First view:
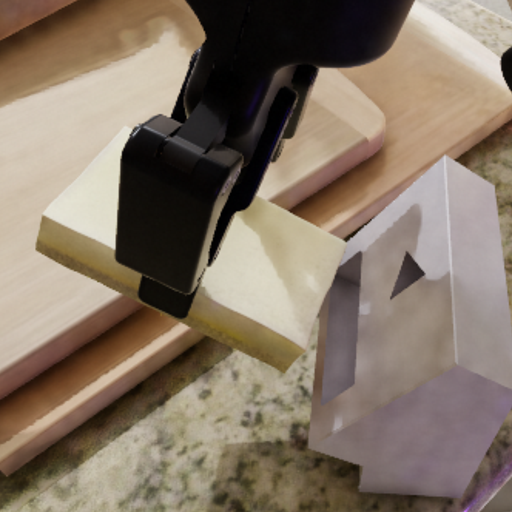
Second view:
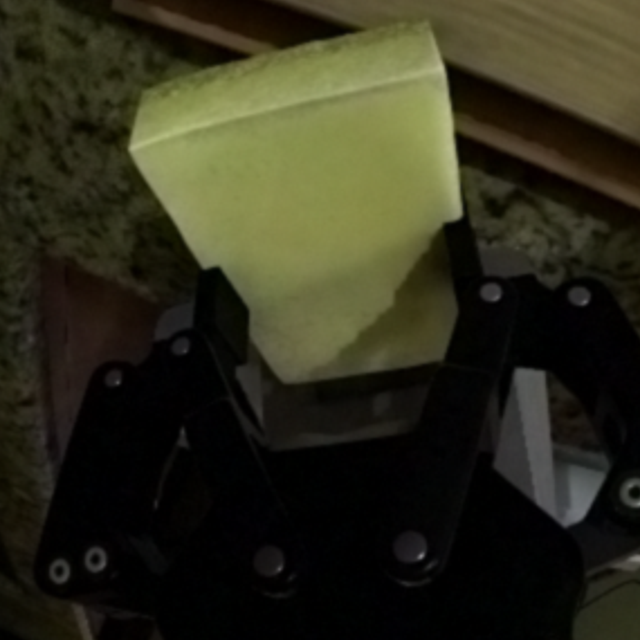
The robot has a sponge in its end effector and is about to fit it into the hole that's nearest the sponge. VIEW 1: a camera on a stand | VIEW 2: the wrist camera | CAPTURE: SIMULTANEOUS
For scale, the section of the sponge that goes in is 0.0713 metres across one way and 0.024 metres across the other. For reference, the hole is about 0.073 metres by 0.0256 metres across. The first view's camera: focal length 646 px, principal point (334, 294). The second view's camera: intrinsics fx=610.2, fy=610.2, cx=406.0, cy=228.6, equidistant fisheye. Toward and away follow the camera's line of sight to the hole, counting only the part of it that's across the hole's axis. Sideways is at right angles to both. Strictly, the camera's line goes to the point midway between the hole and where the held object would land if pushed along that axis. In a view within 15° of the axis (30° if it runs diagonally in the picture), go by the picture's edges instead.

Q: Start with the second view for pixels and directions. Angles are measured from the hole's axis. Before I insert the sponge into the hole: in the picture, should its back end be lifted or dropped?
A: Dropped
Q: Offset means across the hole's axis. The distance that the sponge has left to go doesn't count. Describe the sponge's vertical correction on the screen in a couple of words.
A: Move it down
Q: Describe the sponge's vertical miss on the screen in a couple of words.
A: Too far up
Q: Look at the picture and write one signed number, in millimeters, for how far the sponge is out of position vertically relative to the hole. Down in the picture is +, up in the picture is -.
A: -5.2 mm
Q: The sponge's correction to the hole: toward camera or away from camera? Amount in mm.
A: Away from camera, 3.2 mm.
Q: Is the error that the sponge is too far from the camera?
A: No
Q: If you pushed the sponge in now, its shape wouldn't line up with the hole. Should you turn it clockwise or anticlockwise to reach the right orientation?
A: Turn it clockwise.
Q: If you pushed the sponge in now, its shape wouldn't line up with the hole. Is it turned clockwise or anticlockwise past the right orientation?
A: It's turned anticlockwise past it.
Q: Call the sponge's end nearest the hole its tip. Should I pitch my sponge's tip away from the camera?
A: No.
